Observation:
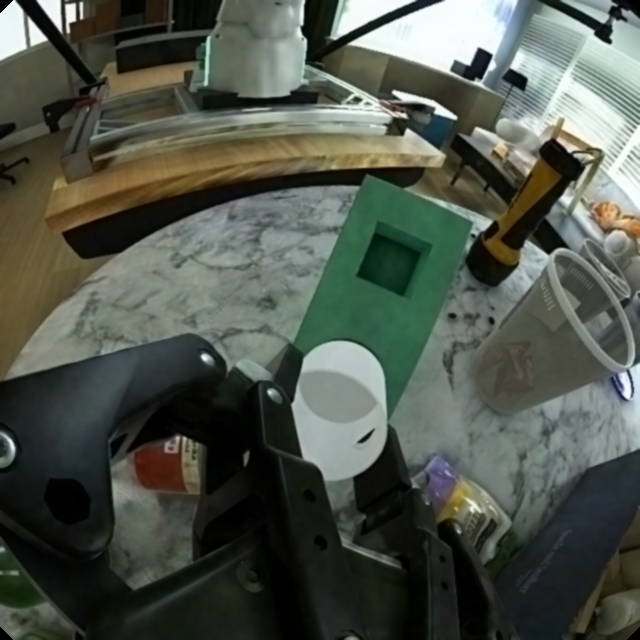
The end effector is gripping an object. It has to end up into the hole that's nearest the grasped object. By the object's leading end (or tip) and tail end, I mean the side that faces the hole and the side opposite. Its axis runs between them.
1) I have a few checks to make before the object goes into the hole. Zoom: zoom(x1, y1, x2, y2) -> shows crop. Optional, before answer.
zoom(270, 300, 440, 470)
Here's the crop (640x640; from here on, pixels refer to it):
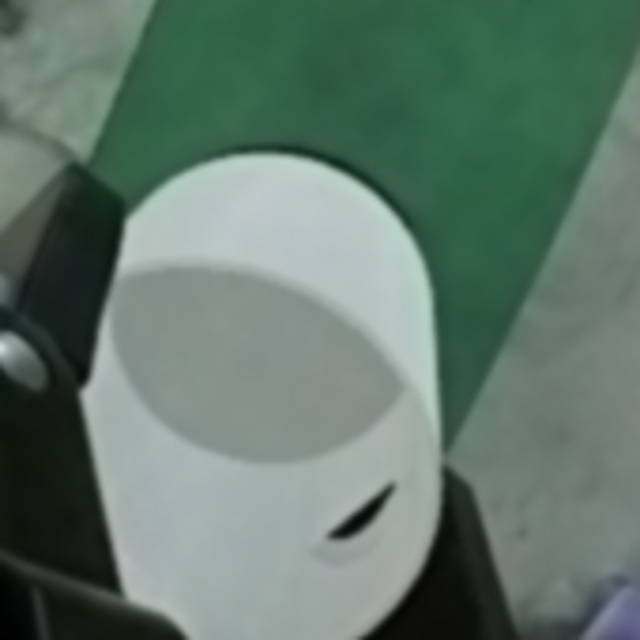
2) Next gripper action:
Swing the object's tail end 4° right and 5° closer to the camera, pivoting on its leading end. Move the object 1.9 mm farther from the camera. Then slide it straight in.
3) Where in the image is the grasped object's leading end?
[265, 315]
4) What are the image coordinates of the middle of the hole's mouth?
[269, 306]
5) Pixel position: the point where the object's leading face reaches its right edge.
[432, 342]
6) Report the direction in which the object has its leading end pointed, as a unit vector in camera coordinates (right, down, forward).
[0.19, -0.14, 0.97]
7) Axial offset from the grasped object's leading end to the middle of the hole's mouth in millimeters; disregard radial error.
11.5 mm
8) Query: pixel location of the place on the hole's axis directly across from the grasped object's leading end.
[265, 329]
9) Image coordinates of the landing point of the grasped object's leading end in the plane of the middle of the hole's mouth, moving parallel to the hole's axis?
[269, 293]
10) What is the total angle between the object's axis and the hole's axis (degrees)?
6
